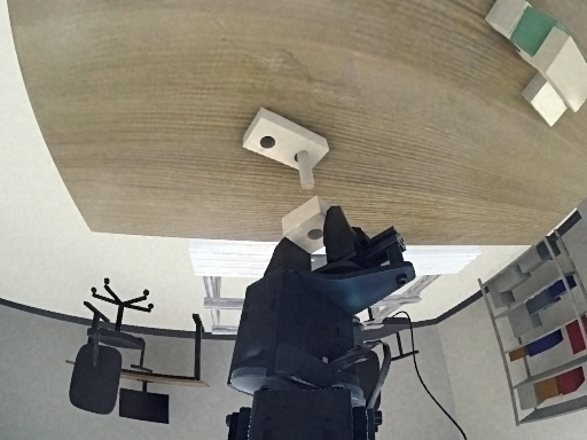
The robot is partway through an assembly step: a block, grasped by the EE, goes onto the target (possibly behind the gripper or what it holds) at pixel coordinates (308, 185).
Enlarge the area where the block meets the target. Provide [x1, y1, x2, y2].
[240, 160, 360, 280]
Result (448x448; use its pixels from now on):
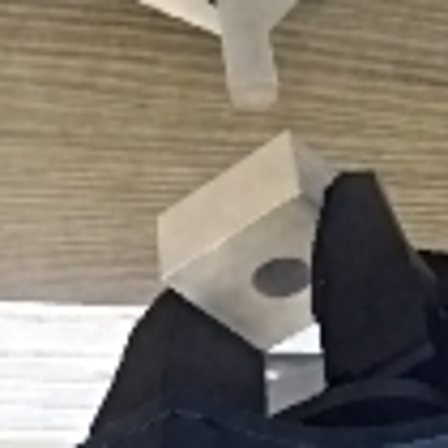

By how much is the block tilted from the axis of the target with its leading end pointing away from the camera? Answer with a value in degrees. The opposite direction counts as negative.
7

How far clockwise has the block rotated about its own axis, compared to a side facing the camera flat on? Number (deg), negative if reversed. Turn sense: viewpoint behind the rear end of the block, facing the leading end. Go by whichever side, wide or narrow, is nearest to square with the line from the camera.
-31

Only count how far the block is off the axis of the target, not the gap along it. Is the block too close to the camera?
No.

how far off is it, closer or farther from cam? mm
farther, 9.4 mm

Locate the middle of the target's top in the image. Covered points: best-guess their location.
(255, 95)

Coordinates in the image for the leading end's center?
(271, 214)

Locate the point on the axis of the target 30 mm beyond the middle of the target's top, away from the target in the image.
(276, 226)

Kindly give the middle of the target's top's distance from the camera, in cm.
19.1 cm

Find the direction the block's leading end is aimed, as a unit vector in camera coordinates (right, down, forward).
[-0.08, -0.72, 0.69]

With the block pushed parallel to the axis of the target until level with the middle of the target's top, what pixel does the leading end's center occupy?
(257, 129)

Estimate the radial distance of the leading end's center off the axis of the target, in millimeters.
9.4 mm
